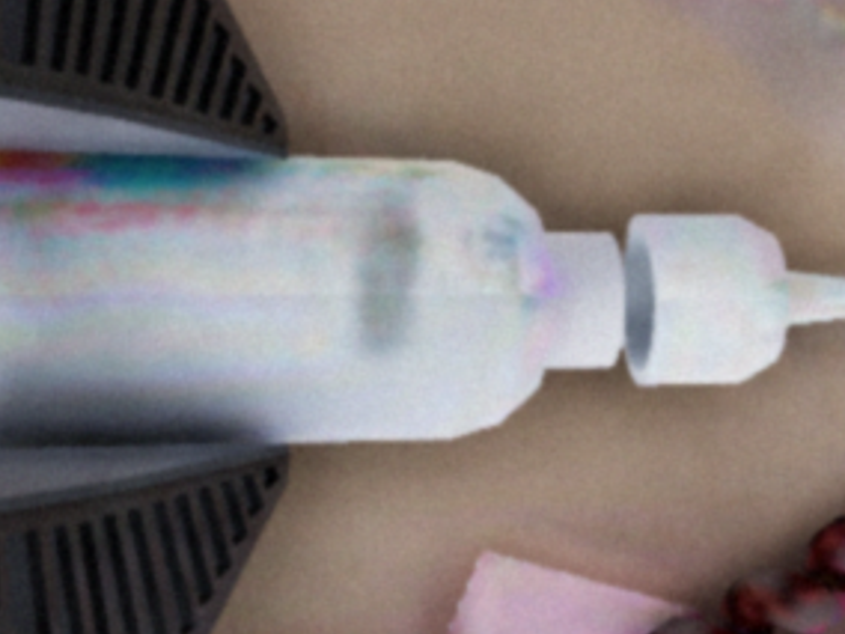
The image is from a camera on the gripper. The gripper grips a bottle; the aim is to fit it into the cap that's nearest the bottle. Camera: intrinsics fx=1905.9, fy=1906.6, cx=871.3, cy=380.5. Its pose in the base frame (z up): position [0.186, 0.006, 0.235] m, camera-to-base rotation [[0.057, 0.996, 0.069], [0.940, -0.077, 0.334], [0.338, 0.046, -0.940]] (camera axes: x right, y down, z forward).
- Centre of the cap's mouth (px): [637, 300]
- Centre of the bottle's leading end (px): [608, 300]
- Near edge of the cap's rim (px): [654, 300]
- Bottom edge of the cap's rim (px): [639, 372]
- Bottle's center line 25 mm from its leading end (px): [386, 300]
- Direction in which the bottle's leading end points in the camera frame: [0.93, -0.02, 0.37]
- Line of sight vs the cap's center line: 77.2°
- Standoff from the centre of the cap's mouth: 3.9 mm
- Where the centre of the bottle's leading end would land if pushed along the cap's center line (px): [641, 299]
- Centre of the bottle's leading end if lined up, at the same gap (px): [605, 300]
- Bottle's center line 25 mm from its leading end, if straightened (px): [385, 302]
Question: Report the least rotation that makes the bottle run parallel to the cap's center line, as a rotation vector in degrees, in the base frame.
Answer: [2, 0, 1]
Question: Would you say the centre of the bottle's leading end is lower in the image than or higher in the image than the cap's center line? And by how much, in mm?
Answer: Higher, 0.1 mm
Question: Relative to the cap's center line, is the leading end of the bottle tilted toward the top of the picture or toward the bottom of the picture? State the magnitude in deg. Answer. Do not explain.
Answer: Down, 0.7°
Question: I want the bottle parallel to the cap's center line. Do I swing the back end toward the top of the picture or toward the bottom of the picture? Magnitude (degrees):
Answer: Down, 0.7°
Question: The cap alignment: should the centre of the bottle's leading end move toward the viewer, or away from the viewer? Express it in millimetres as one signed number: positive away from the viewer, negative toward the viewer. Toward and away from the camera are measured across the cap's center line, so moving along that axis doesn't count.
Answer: +1.6
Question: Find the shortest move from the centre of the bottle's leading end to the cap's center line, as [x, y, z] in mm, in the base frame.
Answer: [0.1, 0.0, -1.6]
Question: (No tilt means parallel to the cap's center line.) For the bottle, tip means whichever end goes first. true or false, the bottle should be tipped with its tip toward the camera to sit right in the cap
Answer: true
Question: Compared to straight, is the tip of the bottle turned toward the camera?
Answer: No
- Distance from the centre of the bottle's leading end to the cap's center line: 1.6 mm
